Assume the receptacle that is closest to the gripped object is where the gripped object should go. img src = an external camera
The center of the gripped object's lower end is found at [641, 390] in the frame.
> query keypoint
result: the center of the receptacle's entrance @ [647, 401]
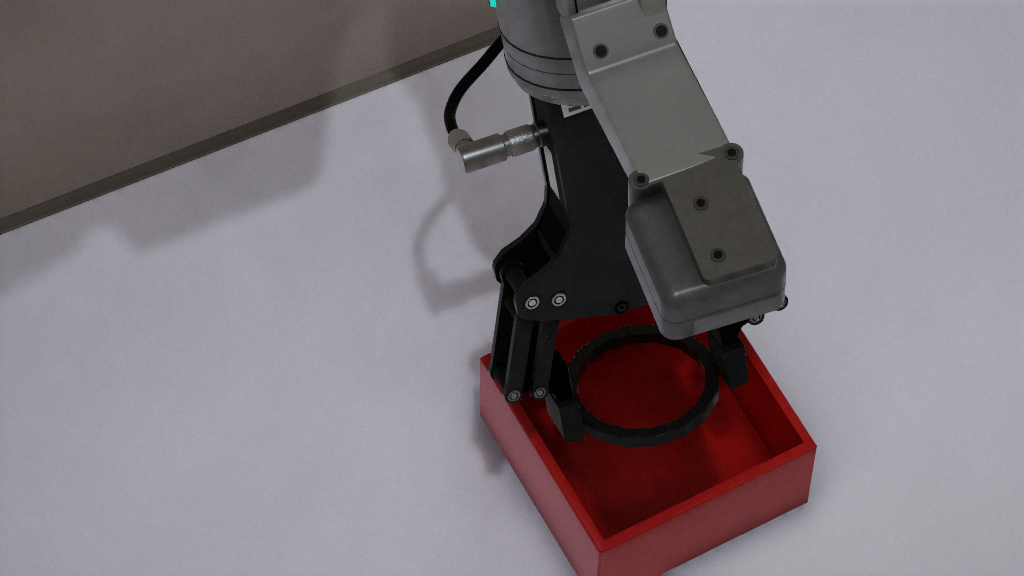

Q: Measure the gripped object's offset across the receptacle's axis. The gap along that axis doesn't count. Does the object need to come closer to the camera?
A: No.

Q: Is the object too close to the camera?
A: Yes.

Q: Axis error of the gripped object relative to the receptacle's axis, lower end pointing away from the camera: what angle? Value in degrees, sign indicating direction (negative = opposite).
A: -14

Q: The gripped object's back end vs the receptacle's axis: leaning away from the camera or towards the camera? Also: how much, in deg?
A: 14° away

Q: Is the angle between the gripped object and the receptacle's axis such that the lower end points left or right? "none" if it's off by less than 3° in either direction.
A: Right

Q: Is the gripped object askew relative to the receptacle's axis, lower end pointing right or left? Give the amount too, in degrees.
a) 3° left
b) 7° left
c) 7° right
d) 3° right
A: c
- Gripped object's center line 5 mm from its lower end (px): [641, 380]
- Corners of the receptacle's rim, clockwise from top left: [492, 359], [690, 266], [804, 442], [603, 541]
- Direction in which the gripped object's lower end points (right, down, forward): [0.09, 0.70, 0.71]
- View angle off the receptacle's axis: 28°
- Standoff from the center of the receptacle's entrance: 2.0 cm
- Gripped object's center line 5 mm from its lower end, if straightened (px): [642, 383]
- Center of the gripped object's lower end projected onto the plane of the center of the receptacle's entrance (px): [639, 415]
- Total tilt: 16°
